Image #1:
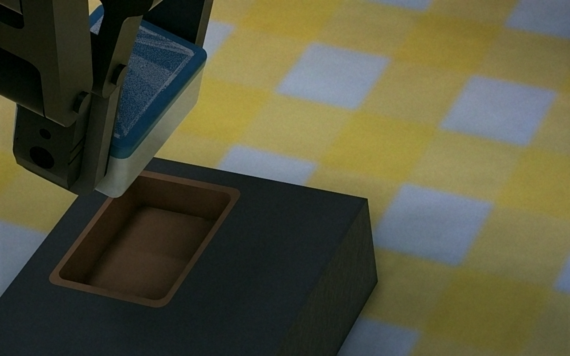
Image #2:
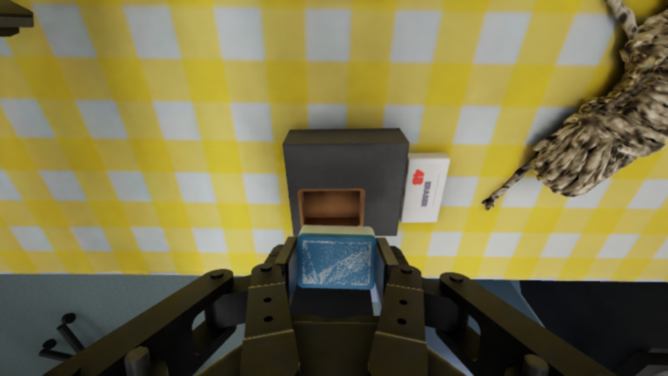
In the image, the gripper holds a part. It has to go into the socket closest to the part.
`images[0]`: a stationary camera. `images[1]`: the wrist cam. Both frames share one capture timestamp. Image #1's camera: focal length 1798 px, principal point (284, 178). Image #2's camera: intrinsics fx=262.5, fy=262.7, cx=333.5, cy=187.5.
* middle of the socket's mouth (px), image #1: (146, 235)
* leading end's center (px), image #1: (106, 126)
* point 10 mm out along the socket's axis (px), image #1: (139, 206)
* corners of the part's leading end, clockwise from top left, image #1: (96, 54), (198, 104), (117, 204), (9, 150)
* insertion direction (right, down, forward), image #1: [0.12, 0.76, 0.63]
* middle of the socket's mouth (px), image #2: (331, 209)
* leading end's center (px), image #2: (336, 248)
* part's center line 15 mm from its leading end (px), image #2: (336, 259)
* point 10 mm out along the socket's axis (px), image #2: (331, 217)
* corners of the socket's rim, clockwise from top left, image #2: (300, 191), (361, 190), (360, 226), (303, 226)
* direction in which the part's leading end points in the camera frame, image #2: [0.02, -0.20, 0.98]
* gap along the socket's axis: 39 mm
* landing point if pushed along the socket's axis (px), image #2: (336, 211)
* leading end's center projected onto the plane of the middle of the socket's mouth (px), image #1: (133, 242)
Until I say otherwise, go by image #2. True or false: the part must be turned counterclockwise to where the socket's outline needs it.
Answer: True
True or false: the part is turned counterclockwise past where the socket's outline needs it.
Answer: False
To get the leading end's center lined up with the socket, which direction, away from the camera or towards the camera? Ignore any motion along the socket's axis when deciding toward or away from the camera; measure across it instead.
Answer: towards
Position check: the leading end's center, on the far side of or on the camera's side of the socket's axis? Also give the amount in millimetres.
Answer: far side, 2 mm
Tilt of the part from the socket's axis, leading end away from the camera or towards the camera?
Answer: away
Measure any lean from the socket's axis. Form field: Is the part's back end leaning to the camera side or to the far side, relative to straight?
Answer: The back end leans 19° to the camera side.
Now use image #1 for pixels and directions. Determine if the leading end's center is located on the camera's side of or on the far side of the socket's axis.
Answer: camera's side
